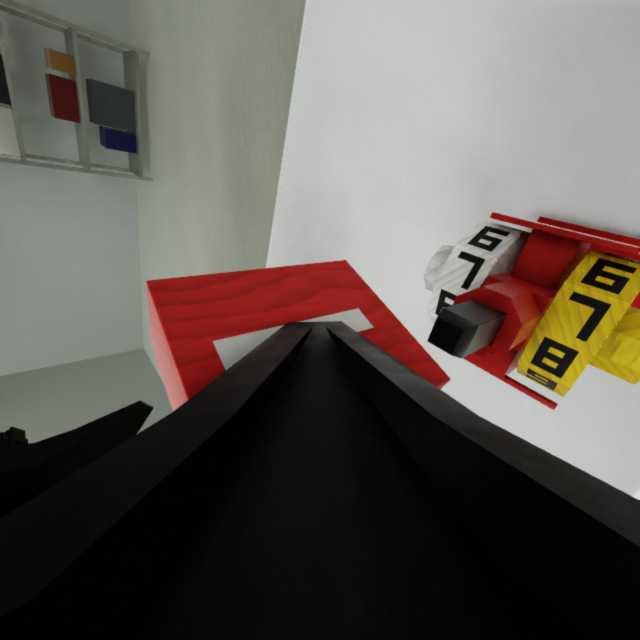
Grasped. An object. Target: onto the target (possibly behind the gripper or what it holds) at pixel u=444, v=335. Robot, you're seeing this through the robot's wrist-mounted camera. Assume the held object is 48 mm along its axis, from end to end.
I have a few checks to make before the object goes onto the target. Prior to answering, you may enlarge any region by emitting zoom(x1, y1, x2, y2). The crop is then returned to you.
zoom(250, 210, 480, 440)
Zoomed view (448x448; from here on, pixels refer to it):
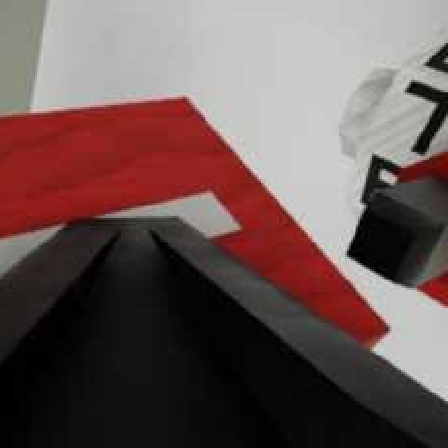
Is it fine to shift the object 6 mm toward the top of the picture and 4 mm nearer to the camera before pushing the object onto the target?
No. That move goes the wrong way. Swing the object's rear end 7 deg nearer to the camera, pivoting on its leading end. Roll it 13 deg anticlockwise, as seen from its rear end. Shift the object 6 mm toward the bottom of the picture and 4 mm nearer to the camera. Then slide it straight on.
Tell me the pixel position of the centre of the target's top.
(379, 244)
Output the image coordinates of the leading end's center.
(243, 246)
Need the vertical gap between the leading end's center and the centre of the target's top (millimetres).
26 mm
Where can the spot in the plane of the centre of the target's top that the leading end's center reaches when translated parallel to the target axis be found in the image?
(342, 216)
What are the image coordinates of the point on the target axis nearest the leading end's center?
(283, 283)
